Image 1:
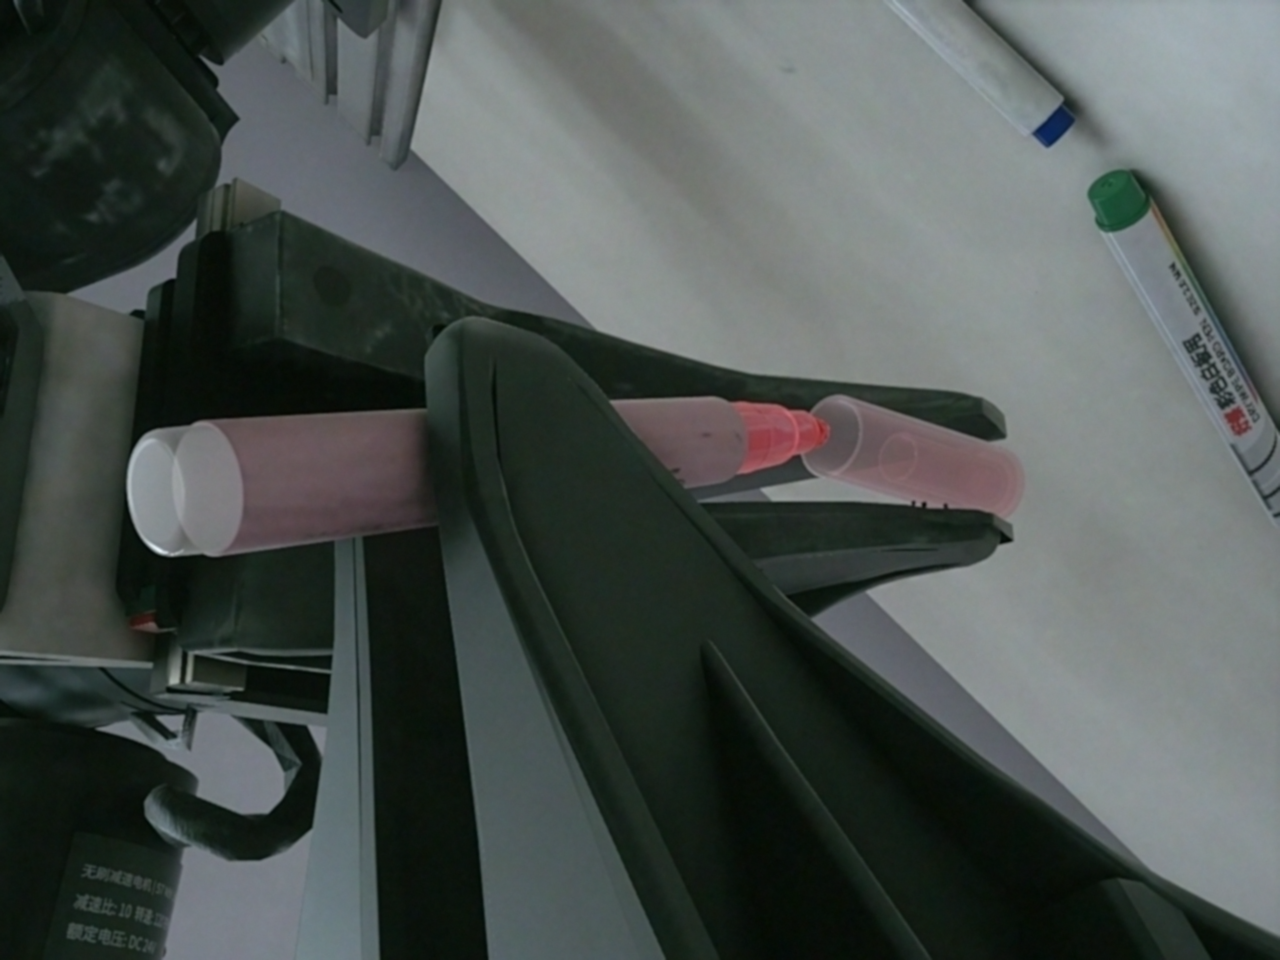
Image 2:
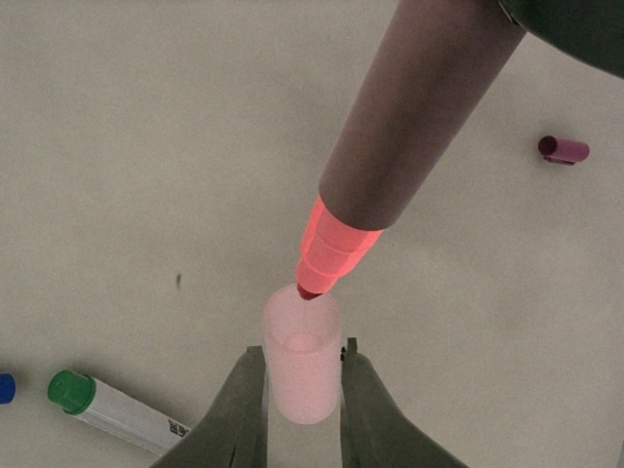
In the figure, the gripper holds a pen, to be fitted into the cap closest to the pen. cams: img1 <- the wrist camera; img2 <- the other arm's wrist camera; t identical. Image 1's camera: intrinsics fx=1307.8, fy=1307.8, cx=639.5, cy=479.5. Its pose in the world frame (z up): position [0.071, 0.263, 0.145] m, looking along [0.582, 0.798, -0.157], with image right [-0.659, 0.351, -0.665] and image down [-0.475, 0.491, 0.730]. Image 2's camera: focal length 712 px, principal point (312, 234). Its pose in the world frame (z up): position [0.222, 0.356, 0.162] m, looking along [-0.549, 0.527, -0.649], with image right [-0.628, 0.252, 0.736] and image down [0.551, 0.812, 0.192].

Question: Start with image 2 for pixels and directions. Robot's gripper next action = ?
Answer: Tilt the pen's tail end 17° left and 5° to the near side, pivoting on its leading end. Shift the pen 2.1 mm to the near side. Then guide it straight in.
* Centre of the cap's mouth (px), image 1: (831, 436)
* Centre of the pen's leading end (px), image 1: (825, 431)
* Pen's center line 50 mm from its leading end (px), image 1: (590, 454)
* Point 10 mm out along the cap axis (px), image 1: (784, 421)
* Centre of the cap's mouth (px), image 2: (301, 318)
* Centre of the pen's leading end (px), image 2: (305, 296)
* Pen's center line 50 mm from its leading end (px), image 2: (443, 54)
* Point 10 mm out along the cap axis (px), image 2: (299, 292)
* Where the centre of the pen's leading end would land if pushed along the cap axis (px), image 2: (306, 305)
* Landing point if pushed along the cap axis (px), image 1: (842, 437)
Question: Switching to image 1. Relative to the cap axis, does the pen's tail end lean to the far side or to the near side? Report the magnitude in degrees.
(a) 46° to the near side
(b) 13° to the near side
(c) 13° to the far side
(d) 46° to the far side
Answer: b
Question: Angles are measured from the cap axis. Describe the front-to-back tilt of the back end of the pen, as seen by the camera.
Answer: Leaning toward the camera
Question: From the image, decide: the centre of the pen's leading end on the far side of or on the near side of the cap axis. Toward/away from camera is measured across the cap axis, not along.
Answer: Near side
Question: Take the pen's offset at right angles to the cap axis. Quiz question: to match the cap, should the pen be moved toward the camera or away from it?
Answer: Away from it
